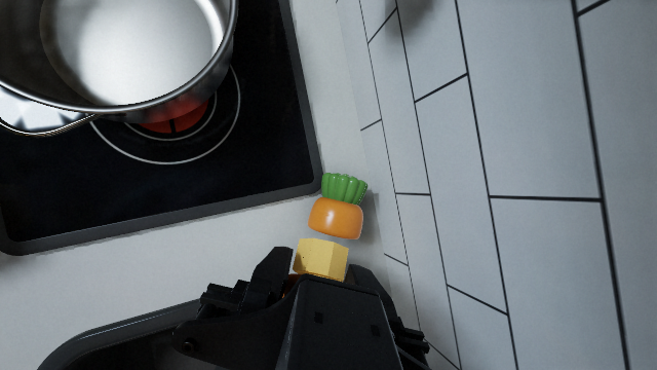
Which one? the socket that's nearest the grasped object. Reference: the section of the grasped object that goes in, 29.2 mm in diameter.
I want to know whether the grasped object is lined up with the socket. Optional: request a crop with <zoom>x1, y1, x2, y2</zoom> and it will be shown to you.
<zoom>250, 180, 370, 300</zoom>
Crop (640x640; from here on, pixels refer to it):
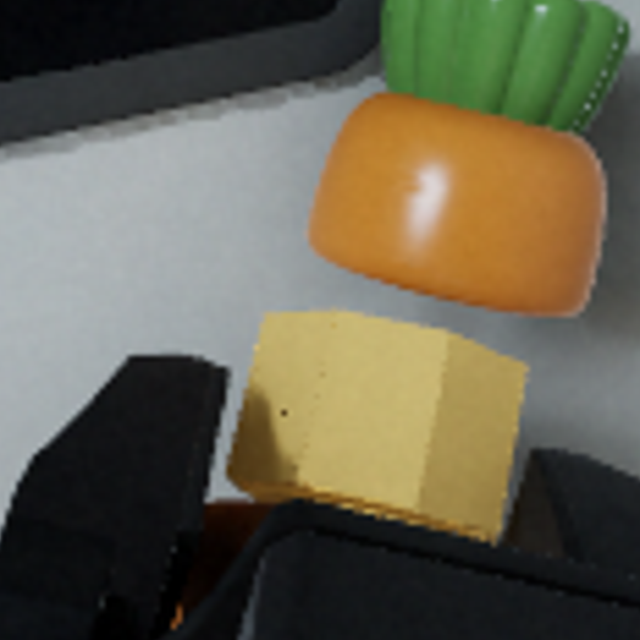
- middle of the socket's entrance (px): (441, 284)
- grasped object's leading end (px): (396, 351)
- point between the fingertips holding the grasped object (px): (360, 523)
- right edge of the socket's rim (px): (561, 313)
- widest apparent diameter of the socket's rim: 244 px
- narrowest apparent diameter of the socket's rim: 27 px
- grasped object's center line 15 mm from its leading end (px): (367, 486)
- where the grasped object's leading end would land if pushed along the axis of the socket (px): (409, 296)
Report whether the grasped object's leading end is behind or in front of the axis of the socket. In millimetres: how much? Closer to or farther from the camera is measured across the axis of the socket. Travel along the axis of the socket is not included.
Unclear from this view: probably between 41 mm in front and 14 mm in front. A closer look or another angle would help.
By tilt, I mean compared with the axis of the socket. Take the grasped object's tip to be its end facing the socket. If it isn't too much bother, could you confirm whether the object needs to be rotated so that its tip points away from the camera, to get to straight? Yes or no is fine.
No
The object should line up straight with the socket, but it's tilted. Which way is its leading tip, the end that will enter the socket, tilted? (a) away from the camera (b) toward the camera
a
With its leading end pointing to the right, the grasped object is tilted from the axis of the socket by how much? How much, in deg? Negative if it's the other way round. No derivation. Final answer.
-2
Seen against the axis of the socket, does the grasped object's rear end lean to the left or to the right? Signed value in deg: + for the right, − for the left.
+2
